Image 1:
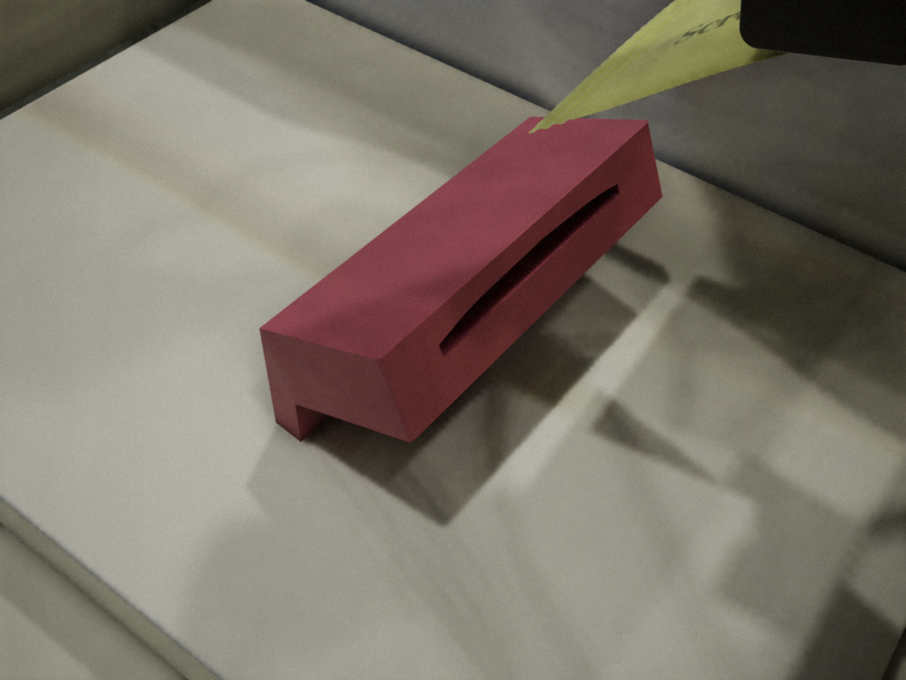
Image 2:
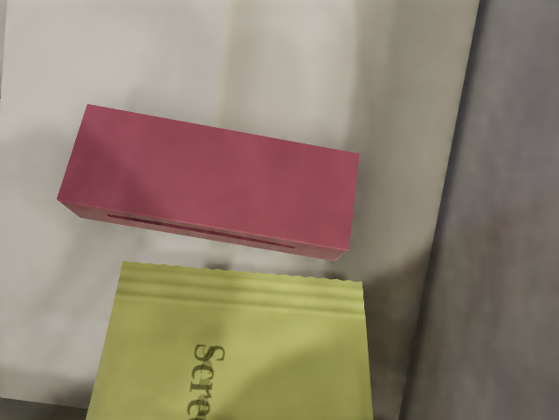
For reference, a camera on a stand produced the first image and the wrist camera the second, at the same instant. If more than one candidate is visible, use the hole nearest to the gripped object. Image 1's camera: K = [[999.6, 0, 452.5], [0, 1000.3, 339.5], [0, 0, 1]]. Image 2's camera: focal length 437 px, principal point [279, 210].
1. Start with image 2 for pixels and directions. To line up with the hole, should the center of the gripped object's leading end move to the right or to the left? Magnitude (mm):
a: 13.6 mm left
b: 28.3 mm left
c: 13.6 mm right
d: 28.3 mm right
a
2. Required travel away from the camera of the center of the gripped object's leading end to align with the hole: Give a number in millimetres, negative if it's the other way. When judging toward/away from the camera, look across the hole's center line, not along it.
35.9
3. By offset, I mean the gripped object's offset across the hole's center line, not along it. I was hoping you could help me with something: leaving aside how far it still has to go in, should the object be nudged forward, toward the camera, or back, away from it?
back
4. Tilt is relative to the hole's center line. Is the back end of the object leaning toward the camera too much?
Yes
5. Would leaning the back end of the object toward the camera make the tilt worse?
Yes
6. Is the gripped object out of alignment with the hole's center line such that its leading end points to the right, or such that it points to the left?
Left
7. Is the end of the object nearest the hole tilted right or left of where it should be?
left
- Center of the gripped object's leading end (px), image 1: [609, 57]
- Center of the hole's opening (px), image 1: [535, 258]
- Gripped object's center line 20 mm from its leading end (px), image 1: [707, 28]
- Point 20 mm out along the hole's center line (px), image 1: [620, 270]
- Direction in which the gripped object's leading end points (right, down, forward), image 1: [-0.71, 0.05, 0.71]
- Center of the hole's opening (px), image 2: [202, 230]
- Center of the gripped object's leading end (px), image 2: [244, 270]
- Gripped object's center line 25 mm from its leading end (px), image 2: [234, 380]
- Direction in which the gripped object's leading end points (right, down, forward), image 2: [0.05, -0.88, 0.48]
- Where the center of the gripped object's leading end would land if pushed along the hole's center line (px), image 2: [255, 209]
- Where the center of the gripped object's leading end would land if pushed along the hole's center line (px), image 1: [540, 59]
